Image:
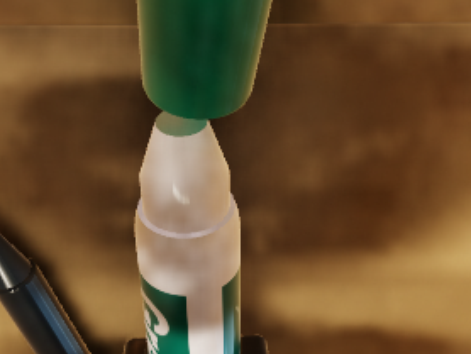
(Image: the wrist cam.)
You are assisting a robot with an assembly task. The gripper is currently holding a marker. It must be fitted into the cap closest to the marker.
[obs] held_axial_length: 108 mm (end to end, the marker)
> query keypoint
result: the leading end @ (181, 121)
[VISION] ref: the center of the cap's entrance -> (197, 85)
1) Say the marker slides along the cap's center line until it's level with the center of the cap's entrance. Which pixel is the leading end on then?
(183, 92)
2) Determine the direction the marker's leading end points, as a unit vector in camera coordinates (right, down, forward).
[-0.05, -0.71, -0.70]
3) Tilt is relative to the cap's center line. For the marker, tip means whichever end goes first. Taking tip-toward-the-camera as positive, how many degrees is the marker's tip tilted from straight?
-5 degrees
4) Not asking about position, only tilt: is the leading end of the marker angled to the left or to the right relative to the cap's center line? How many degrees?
Left, 6 degrees
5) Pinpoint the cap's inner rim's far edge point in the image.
(198, 56)
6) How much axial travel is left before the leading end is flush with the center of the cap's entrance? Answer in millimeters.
5 mm
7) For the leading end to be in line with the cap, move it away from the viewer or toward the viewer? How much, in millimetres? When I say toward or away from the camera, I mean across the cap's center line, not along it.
Away, 2 mm
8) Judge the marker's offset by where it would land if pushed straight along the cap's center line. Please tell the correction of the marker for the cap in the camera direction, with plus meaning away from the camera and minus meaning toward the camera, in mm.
+2 mm
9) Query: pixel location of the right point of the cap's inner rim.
(246, 89)
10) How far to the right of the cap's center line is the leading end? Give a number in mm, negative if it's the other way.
-2
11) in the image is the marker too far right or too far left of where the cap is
too far left
